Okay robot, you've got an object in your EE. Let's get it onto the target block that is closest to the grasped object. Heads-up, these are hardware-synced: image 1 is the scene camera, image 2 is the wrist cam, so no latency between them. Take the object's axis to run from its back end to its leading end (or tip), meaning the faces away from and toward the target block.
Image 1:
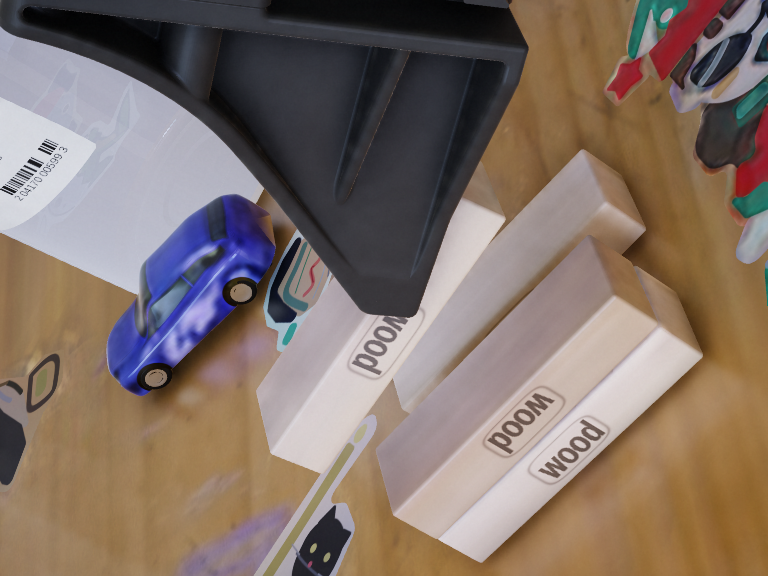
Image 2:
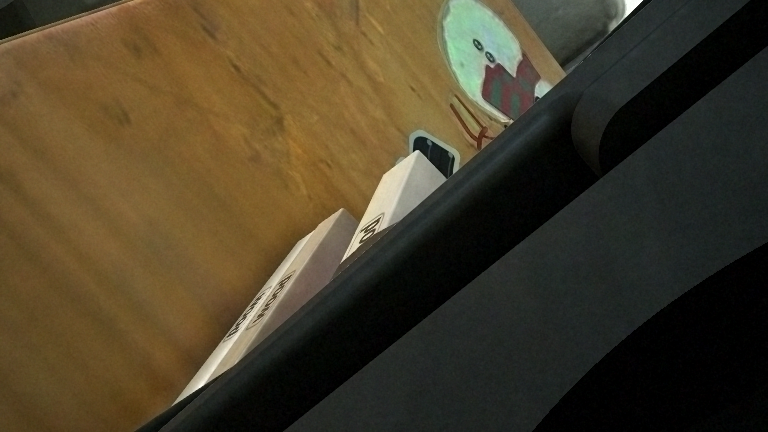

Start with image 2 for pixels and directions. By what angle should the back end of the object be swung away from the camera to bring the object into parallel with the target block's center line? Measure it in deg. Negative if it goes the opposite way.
-8
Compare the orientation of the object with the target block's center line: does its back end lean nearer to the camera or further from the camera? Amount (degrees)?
8° further
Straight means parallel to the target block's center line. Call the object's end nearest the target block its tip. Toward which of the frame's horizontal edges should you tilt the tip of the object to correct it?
Toward the top edge
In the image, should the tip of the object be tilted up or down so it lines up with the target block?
up
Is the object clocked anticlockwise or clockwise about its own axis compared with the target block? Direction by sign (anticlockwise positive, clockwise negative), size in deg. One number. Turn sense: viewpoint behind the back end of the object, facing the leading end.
+2
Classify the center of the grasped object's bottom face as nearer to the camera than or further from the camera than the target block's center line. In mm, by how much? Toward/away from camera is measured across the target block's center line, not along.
0.3 mm nearer
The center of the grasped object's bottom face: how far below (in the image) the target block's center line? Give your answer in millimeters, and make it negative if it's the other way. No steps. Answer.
+0.3
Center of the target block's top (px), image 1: (489, 374)
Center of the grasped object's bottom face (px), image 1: (403, 320)
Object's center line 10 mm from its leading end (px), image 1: (365, 304)
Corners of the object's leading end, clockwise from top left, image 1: (483, 161), (508, 219), (324, 476), (307, 412)
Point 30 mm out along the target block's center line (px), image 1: (392, 315)
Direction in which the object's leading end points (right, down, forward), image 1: [0.83, 0.36, 0.42]
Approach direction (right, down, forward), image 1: [0.74, 0.46, 0.49]
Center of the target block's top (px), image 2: (317, 320)
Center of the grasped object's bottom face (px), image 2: (377, 291)
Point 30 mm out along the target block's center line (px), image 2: (385, 286)
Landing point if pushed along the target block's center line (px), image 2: (317, 322)
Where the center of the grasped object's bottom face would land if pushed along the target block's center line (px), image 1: (490, 373)
